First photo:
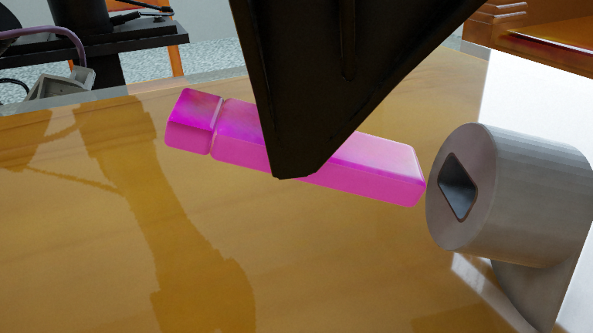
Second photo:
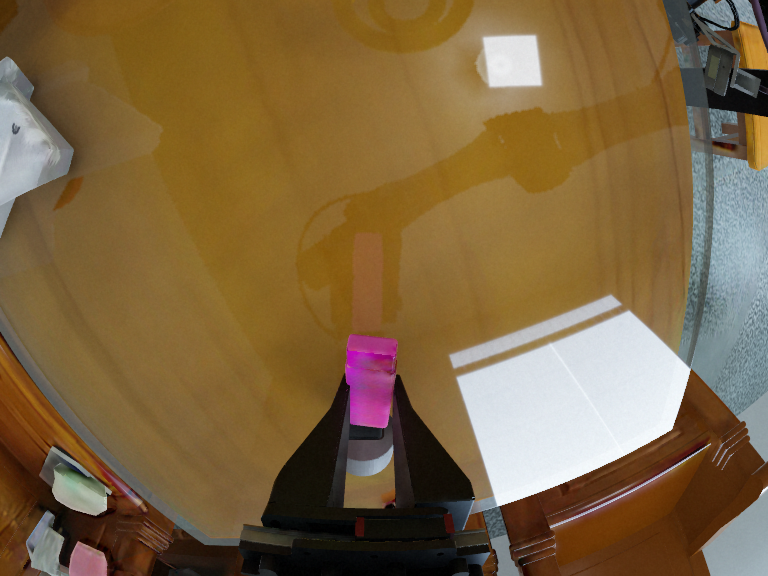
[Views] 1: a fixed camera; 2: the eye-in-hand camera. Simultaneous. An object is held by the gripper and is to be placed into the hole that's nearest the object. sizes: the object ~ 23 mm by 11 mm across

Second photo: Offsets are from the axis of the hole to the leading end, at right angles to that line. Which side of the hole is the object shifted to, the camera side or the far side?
The far side, 1.8 mm.
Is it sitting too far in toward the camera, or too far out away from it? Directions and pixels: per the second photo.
Too far out away from it
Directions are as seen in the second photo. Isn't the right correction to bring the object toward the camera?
Yes
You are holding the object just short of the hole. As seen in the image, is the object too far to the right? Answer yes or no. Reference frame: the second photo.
Yes
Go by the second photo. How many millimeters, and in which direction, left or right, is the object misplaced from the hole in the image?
3.5 mm, right
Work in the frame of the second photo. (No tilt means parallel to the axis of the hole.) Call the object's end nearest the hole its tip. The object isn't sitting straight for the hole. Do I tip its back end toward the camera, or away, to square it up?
Away
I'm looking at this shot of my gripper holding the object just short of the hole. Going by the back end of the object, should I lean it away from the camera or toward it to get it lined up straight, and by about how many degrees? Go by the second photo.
Away from the camera, 2°
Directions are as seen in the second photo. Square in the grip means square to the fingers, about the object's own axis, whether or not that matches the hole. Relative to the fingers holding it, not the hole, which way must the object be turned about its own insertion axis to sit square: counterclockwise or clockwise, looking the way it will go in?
Counterclockwise
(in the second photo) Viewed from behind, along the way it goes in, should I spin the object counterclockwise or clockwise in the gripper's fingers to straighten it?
counterclockwise
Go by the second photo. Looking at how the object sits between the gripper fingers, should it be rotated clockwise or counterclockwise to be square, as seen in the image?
Counterclockwise
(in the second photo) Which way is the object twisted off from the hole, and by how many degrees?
Clockwise, 8°
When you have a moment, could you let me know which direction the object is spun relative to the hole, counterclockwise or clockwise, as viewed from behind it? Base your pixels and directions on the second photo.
Clockwise
